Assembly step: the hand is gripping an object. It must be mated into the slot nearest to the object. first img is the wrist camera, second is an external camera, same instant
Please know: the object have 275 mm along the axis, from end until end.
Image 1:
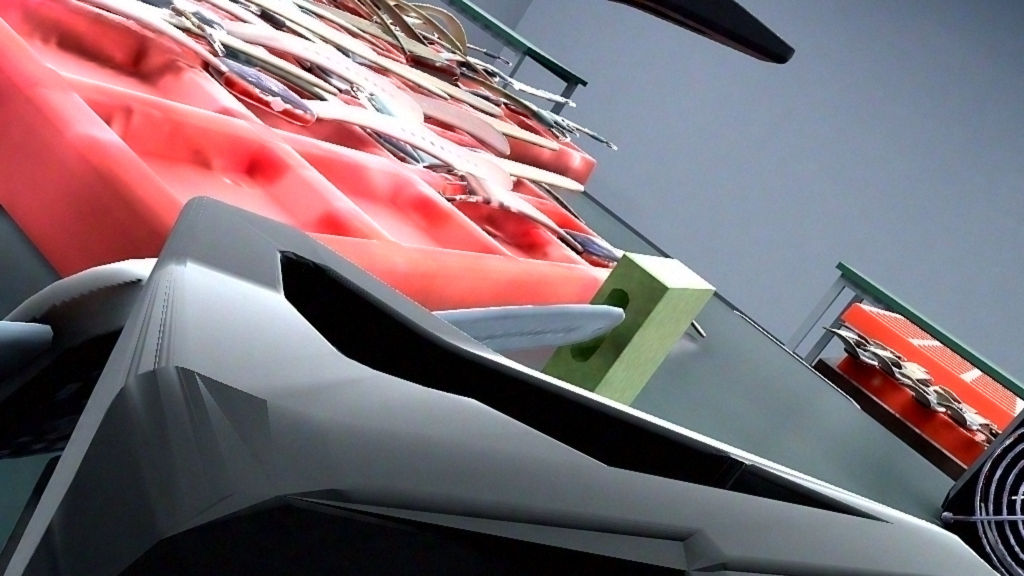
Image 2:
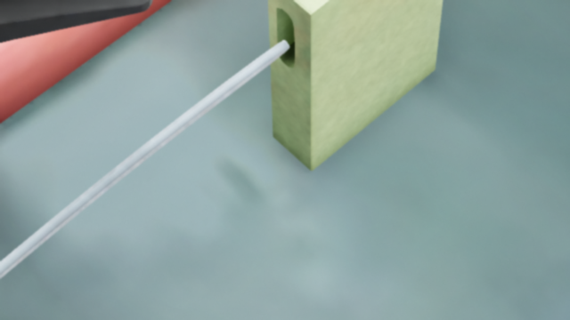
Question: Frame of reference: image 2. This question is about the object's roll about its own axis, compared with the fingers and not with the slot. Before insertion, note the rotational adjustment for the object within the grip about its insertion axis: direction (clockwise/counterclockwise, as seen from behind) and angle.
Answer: Counterclockwise, 25°
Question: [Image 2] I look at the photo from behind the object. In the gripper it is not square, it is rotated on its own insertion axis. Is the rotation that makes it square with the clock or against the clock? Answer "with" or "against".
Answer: against
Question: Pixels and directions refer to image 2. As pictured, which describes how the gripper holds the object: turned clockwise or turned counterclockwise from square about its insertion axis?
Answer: It's held turned clockwise from square.
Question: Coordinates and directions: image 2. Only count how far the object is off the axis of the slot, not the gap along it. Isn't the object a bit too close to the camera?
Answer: Yes
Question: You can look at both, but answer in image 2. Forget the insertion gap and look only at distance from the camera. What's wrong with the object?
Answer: Too close to the camera.
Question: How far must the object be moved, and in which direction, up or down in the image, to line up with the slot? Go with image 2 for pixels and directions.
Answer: 1.2 mm up
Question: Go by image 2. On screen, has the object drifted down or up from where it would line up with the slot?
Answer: Down
